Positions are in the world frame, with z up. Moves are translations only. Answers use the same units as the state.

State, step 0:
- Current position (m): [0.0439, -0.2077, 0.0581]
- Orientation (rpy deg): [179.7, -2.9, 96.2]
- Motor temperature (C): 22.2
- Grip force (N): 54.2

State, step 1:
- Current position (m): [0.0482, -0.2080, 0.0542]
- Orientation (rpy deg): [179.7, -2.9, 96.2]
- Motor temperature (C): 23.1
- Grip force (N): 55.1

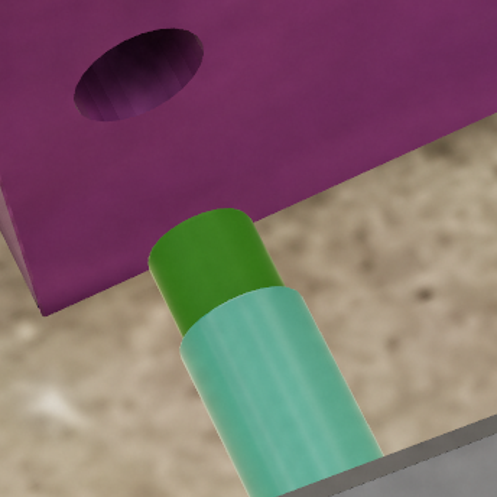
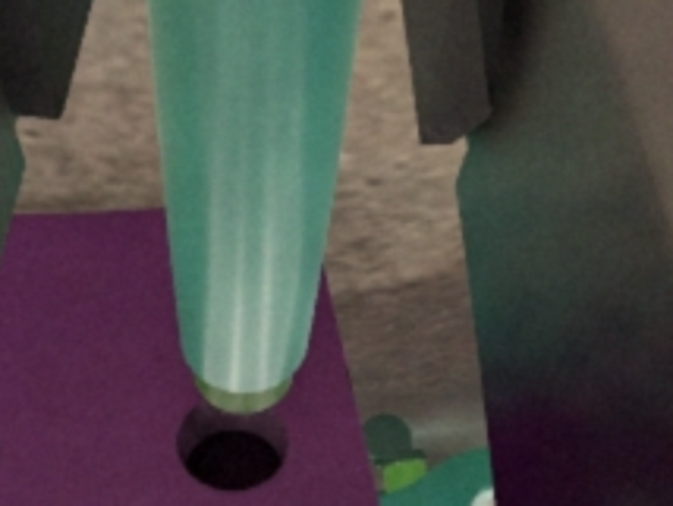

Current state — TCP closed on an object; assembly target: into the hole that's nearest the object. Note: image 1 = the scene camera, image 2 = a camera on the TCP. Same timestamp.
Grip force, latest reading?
55.1 N
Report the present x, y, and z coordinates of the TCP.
[0.0482, -0.2080, 0.0542]
